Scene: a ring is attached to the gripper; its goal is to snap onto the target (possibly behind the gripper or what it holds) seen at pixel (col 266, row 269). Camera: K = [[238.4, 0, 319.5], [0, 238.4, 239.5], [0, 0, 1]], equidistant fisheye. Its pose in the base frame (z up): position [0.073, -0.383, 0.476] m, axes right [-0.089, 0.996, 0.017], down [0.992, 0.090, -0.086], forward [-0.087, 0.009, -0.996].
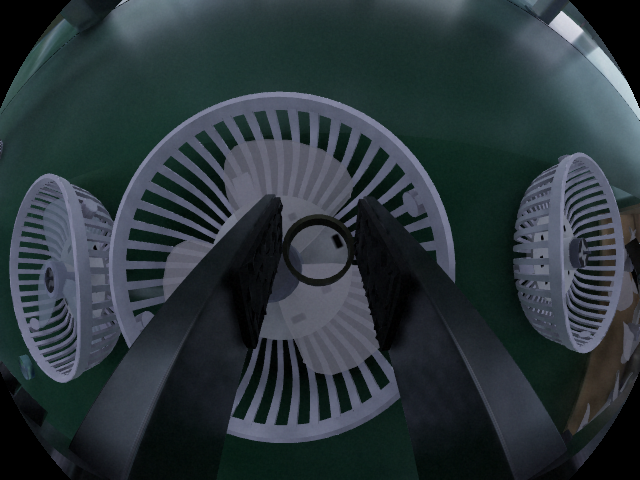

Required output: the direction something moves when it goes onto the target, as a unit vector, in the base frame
[0.00, 0.00, -1.00]

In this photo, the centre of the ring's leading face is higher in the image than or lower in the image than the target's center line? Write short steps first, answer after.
Leading end at (318, 252), target at (266, 269)
Gap along the axis ≈ 3.9 mm
Pushed straight on, it lands at (318, 252)
Its miss has a component of 17.0 px up in the image
Scale that way ≈ 2.29 px/mm
Offset = 17.0 / 2.29 = 7.4 mm
Final answer: Higher

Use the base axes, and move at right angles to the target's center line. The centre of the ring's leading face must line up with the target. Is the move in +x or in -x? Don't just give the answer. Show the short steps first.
Move right ≈ -22.8 mm, along [-0.09, 1.00, 0.00]
Move down in the image ≈ 7.4 mm, along [1.00, 0.09, 0.00]
x: -22.8 × -0.09 + 7.4 × 1.0 = 9.5 mm
Final answer: +x

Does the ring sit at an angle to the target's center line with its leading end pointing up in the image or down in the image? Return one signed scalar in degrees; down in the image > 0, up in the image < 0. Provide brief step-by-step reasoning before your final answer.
Leading end at (318, 252)
10 mm back along its center line: (318, 245)
If it were straight, that would be at (318, 251)
The difference has a component of 6.1 px up in the image
At about 2.64 px/mm, that's 6.1 / 2.64 = 2.3 mm
Its back end leans asin(2.3 / 10) = 13° that way, so its leading end points down in the image
Final answer: 13

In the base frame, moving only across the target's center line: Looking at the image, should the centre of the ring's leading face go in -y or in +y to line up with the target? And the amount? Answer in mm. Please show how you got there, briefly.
Move right ≈ -22.8 mm, along [-0.09, 1.00, 0.00]
Move down in the image ≈ 7.4 mm, along [1.00, 0.09, 0.00]
y: -22.8 × 1.0 + 7.4 × 0.09 = -22.1 mm
Final answer: 22.1 mm -y

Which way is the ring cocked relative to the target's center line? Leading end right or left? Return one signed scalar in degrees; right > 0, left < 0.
0

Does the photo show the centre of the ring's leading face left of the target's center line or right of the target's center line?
Right

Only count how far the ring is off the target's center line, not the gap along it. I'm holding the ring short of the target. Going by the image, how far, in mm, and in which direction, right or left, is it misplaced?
22.8 mm, right
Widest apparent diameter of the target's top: 66 px
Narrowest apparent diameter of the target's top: 63 px
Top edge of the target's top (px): (267, 236)
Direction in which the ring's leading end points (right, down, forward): [-0.02, 0.31, 0.95]
